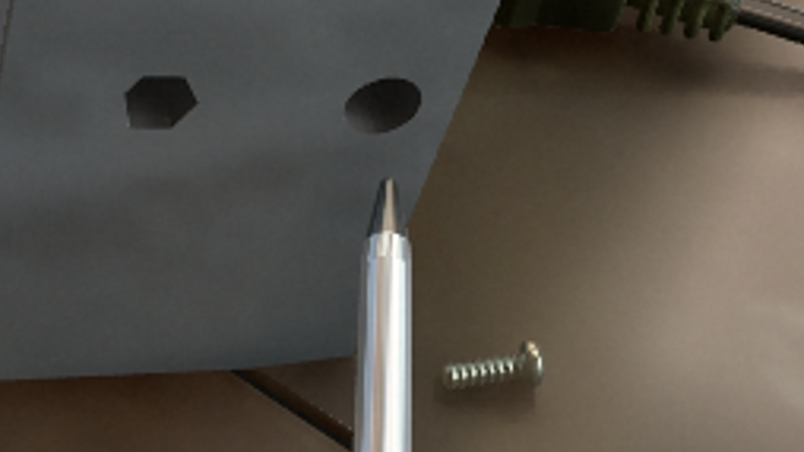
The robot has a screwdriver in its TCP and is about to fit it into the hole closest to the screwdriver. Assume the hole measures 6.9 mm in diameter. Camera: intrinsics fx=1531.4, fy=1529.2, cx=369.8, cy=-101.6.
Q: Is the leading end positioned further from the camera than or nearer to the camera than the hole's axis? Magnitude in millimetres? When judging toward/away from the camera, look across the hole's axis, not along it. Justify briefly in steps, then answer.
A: Leading end at (388, 182), hole at (382, 106)
Gap along the axis ≈ 4.2 mm
Pushed straight in, it lands at (376, 146)
Its miss has a component of 35.6 px further from the camera
Scale that way ≈ 7.48 px/mm
Offset = 35.6 / 7.48 = 4.8 mm
So: further, 4.8 mm
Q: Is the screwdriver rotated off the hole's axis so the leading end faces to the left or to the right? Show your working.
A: Leading end at (388, 182)
20 mm back along its center line: (384, 385)
If it were straight, that would be at (452, 380)
The difference has a component of 66.2 px to the left
At about 13.15 px/mm, that's 66.2 / 13.15 = 5.0 mm
Its tail end leans asin(5.0 / 20) = 14° that way, so its leading end points to the right
So: right
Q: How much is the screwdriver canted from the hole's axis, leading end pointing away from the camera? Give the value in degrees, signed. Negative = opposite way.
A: +4
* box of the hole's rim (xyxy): [343, 77, 421, 134]
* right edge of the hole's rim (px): (421, 93)
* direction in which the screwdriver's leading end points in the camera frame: [0.02, -0.63, 0.78]
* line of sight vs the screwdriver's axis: 50°
